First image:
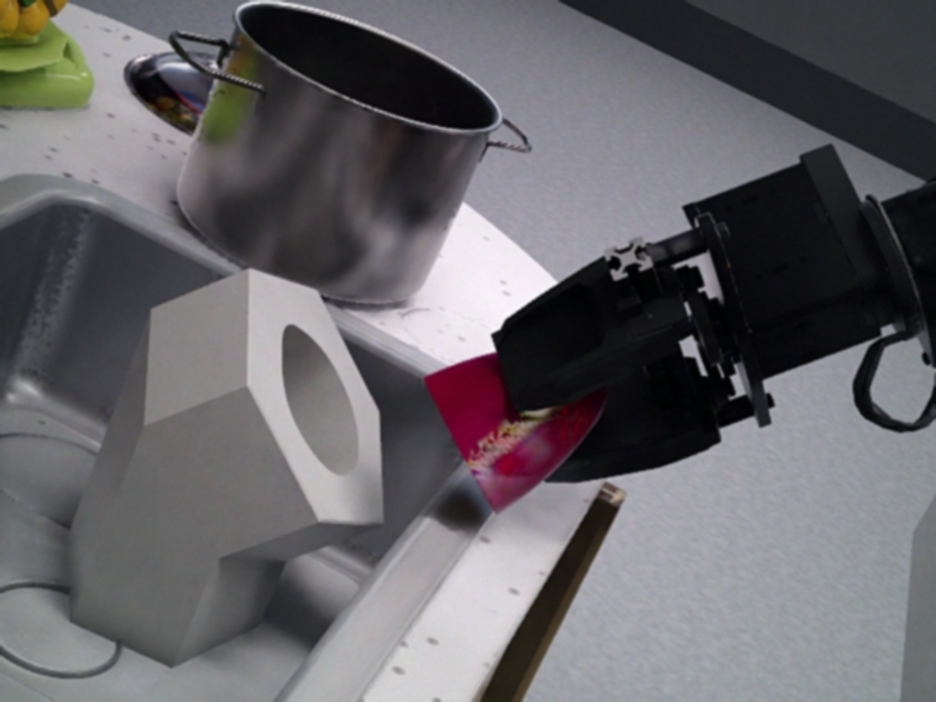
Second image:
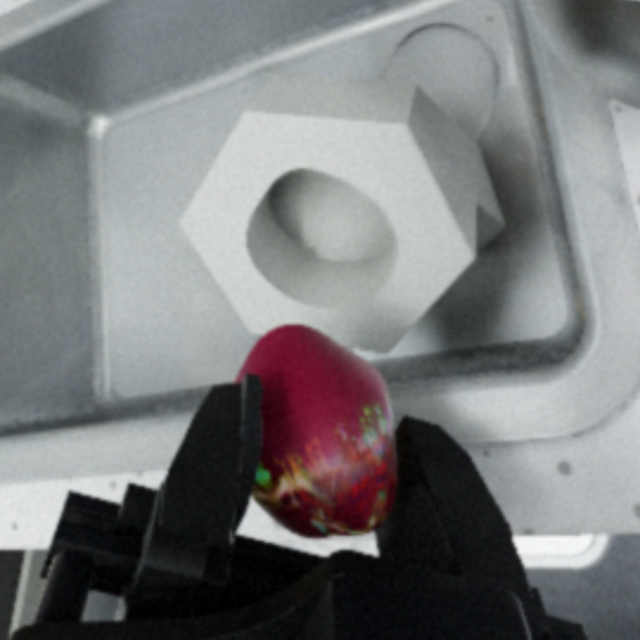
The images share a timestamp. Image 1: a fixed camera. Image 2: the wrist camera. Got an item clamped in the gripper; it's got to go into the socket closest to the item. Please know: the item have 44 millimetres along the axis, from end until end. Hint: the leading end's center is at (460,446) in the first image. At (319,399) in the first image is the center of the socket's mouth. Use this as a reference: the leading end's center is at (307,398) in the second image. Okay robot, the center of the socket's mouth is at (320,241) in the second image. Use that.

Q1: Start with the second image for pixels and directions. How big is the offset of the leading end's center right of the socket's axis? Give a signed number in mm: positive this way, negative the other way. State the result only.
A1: 9.7
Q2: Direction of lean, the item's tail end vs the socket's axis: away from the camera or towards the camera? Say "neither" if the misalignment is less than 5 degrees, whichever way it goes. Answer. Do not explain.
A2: towards
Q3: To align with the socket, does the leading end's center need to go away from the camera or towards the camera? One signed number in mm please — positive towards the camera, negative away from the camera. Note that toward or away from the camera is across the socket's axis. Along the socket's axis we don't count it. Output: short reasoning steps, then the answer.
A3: The second image: leading end at (307,398), socket at (320,241)
The first image: leading end at (460,446), socket at (319,399)
Let g be the gap along the axis, d the offset away from the second image's camera, and s the offset to the right in the second image
s ≈ 9.7 mm
In the second image it looks 38.7 mm out along the axis: 0.54 g + 0.84 d - 0.04 s = 38.7
In the first image it looks 31.3 mm out along the axis: 0.92 g - 0.18 d + 0.34 s = 31.3
Solving: g = 35.1 mm, d = 24.0 mm
Final answer: 24.0
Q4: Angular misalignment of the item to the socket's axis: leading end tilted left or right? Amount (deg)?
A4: left, 12 degrees
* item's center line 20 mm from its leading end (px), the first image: (525,412)
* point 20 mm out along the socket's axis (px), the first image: (381,375)
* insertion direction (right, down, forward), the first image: [-0.89, 0.34, 0.31]
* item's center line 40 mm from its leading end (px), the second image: (321,505)
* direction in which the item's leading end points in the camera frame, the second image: [-0.04, -0.31, 0.95]
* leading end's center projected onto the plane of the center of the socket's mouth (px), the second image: (331,317)
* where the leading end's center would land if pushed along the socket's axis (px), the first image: (349,487)
